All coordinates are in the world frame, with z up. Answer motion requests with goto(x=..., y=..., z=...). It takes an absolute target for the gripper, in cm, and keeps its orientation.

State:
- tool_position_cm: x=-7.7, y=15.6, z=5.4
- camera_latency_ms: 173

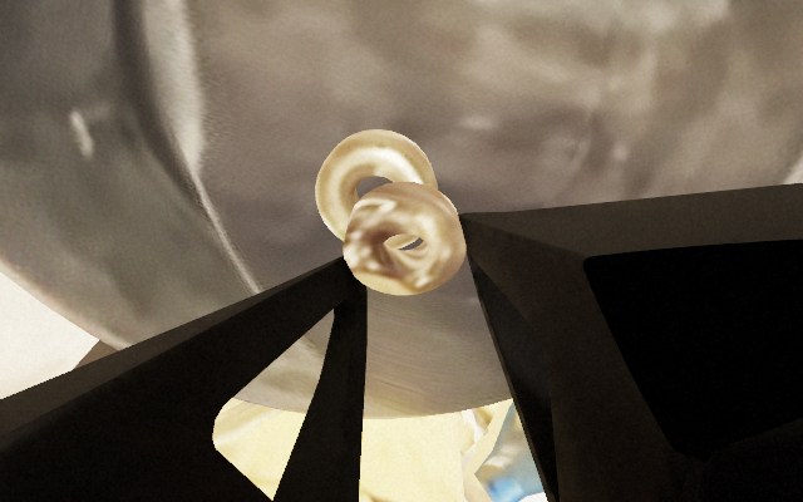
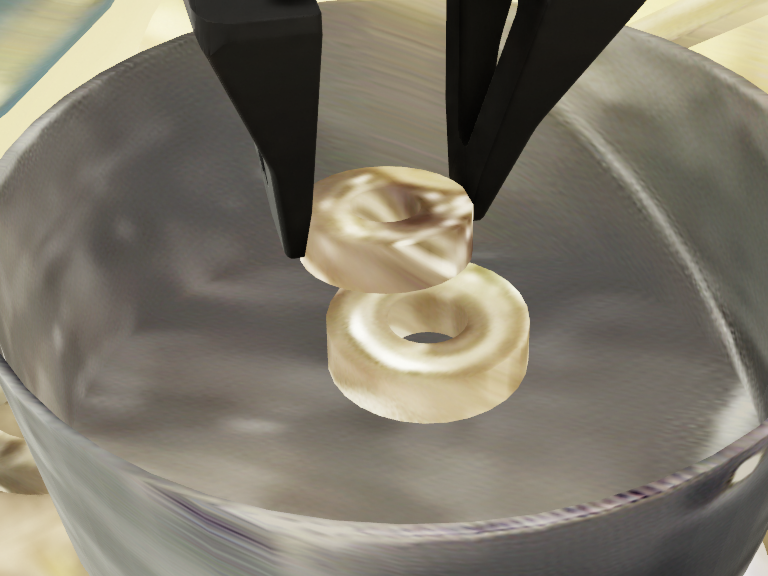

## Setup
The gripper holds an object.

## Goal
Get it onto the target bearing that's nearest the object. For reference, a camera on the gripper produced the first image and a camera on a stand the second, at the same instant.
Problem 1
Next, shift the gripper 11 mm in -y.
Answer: goto(x=-7.7, y=14.5, z=5.4)

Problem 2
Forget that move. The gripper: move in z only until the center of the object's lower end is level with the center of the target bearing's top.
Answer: goto(x=-7.7, y=15.6, z=4.2)
